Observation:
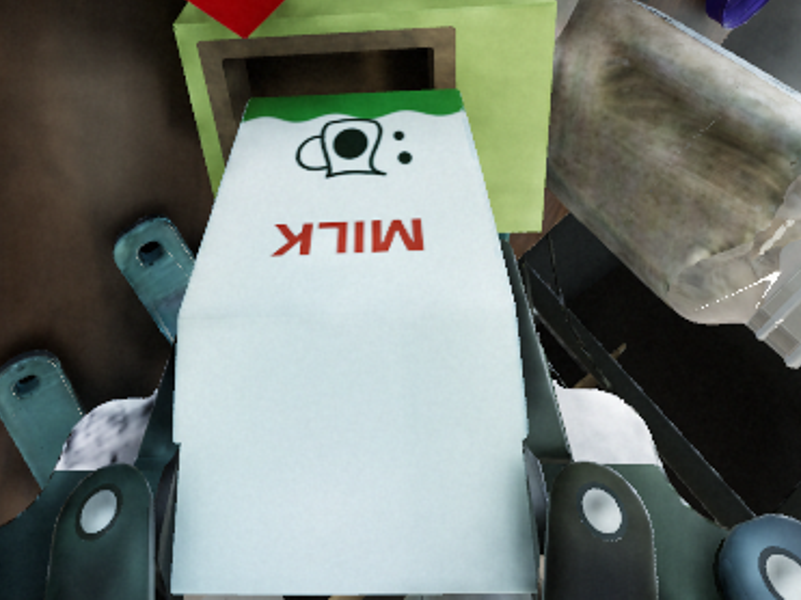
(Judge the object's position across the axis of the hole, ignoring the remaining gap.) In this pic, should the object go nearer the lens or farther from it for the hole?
Nearer

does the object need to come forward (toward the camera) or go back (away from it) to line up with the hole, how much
forward, 2.1 mm

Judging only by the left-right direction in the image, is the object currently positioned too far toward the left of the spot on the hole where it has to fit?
No

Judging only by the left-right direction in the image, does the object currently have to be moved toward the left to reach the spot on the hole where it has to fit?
Yes

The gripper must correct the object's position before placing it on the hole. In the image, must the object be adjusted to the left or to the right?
To the left
